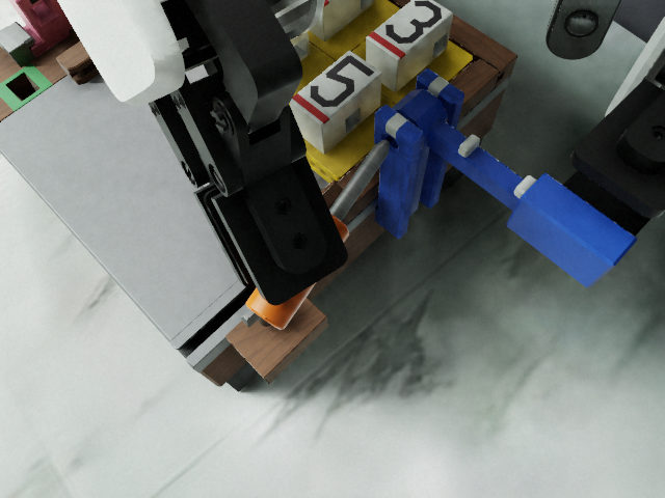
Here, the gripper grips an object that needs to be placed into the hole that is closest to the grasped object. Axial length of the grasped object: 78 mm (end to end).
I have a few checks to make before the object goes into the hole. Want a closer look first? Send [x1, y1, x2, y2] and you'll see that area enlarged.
[310, 100, 430, 220]
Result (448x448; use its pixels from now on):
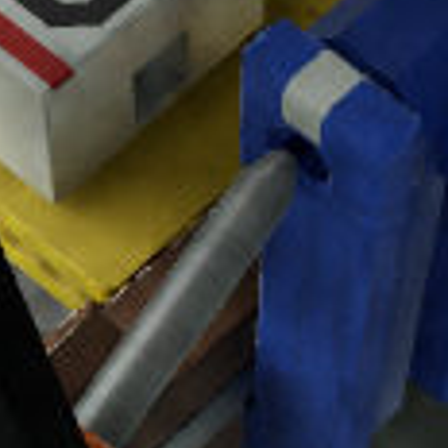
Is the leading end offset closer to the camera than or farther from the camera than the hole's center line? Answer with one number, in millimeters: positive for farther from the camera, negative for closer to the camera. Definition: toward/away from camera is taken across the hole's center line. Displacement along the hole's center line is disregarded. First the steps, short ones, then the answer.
Leading end at [287, 157], hole at [298, 160]
Gap along the axis ≈ 2.1 mm
Pushed straight in, it lands at [302, 144]
Its miss has a component of 13.6 px closer to the camera
Scale that way ≈ 4.55 px/mm
Offset = 13.6 / 4.55 = 3.0 mm
Answer: -3.0
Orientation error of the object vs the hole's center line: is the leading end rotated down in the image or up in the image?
Up
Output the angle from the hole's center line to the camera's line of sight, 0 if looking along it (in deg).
64°
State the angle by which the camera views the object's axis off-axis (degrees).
70°
